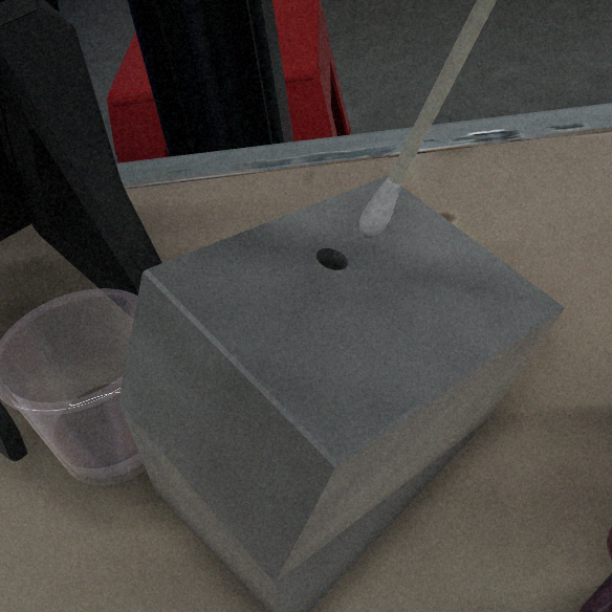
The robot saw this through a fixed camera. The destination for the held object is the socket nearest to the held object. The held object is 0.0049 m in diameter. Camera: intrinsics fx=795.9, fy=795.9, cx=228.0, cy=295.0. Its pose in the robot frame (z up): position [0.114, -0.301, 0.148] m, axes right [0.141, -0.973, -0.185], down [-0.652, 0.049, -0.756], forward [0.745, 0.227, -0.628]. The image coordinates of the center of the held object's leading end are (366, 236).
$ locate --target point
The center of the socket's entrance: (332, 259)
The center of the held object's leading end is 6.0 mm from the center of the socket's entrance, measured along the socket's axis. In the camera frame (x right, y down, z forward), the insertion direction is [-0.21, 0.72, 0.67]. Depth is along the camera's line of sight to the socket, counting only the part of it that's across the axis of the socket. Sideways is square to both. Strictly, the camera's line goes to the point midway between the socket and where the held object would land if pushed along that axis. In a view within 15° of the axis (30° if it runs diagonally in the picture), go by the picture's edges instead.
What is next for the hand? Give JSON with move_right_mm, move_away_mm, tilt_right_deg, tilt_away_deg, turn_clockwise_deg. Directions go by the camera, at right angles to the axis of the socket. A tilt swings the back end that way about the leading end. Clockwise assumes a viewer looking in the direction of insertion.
{"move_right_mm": -4.2, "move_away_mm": -2.4, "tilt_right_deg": -3, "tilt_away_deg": 5, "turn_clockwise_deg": 0}

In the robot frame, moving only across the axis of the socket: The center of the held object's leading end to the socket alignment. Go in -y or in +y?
+y

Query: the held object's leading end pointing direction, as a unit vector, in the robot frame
[0.09, 0.42, -0.90]

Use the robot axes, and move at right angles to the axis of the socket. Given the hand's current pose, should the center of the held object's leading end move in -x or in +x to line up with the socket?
-x

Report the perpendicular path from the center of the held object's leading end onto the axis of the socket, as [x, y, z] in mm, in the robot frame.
[-1.5, 4.3, 1.8]

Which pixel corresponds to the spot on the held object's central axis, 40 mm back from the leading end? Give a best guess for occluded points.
(462, 47)

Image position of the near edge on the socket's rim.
(327, 268)

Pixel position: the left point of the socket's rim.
(316, 252)

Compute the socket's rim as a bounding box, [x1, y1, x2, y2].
[316, 248, 347, 270]

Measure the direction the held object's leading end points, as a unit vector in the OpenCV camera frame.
[-0.23, 0.64, 0.73]

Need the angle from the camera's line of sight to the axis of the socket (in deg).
53°

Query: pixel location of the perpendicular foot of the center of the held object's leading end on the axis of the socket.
(341, 234)

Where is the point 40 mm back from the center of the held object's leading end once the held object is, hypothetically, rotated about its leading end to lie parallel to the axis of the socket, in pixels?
(452, 33)

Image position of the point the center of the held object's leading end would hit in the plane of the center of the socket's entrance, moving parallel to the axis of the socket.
(355, 260)

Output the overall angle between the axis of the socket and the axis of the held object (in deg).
6°
